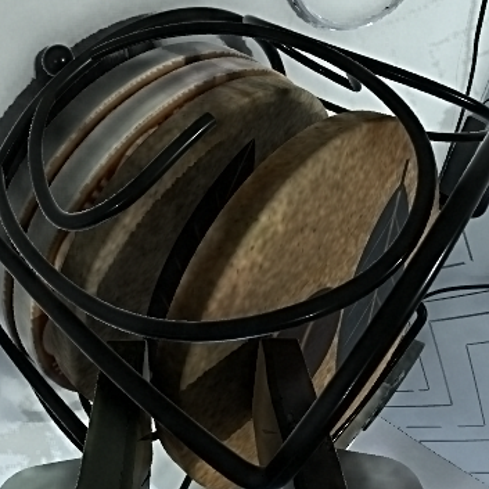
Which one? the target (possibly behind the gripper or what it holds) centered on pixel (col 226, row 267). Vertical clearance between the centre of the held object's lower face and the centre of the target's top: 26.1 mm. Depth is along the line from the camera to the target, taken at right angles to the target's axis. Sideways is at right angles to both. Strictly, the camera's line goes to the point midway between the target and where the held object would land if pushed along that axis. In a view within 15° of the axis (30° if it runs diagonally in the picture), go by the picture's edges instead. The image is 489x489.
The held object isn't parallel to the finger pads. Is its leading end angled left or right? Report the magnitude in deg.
38 degrees left

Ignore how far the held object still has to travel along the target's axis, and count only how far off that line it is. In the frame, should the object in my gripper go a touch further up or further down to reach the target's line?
down

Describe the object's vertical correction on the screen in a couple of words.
Move it down

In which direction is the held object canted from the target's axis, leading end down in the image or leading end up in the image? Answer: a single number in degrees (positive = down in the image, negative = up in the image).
5

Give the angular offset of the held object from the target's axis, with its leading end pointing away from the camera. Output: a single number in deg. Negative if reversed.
16

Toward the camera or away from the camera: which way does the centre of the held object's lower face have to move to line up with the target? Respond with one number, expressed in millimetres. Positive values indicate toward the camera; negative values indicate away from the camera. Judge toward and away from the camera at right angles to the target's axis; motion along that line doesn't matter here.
0.5
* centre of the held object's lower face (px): (317, 310)
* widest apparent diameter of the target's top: 382 px
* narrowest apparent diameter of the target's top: 164 px
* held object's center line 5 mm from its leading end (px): (334, 319)
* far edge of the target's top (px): (271, 296)
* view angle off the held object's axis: 64 degrees
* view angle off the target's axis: 67 degrees
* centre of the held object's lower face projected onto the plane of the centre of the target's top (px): (237, 254)
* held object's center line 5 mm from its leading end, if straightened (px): (334, 322)
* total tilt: 17 degrees
